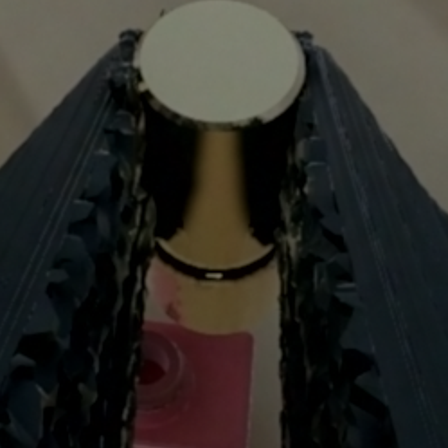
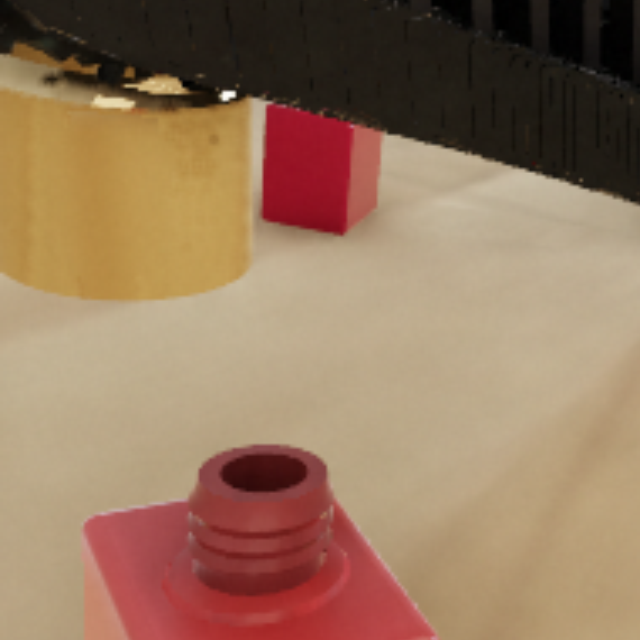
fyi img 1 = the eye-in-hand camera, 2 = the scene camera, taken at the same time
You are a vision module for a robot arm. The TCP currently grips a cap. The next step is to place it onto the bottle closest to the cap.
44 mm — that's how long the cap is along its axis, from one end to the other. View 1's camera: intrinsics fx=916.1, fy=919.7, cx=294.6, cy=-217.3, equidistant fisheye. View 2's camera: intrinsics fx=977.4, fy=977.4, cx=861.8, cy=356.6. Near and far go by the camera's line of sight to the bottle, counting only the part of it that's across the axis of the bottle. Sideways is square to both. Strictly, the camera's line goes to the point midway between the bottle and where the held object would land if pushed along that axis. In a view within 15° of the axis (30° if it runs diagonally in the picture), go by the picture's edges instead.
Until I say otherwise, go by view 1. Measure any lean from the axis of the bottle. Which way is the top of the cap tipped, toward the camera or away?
away

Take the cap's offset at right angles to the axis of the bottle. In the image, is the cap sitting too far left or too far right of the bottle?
Right

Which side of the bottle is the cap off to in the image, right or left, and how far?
Right, 9 mm

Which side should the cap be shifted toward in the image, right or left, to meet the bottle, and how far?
Left, 9 mm

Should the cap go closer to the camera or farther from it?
Closer

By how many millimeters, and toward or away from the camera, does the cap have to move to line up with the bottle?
8 mm toward the camera.

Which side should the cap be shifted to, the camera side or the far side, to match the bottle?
The camera side, 8 mm.

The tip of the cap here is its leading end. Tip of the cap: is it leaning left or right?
Right.
